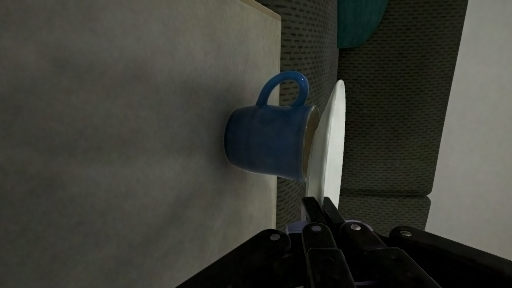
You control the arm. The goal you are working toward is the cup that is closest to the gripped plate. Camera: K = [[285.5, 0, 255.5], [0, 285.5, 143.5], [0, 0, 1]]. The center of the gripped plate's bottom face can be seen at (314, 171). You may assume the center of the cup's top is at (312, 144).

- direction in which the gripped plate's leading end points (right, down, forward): [-0.93, -0.08, 0.35]
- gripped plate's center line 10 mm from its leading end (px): (327, 173)

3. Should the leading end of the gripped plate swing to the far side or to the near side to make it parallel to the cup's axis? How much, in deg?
1 degree to the far side

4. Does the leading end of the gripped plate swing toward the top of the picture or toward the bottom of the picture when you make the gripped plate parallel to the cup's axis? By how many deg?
1 degree up

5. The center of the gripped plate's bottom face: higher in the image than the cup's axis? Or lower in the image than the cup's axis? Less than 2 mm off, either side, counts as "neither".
lower

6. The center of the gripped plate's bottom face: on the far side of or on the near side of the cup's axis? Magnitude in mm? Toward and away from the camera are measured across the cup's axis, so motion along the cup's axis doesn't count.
Can't tell exactly from this view: probably between 12 mm to the near side and 6 mm to the far side. I'd look again from closer, or from another side.
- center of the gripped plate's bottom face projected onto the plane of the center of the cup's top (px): (308, 171)
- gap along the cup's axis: 5 mm
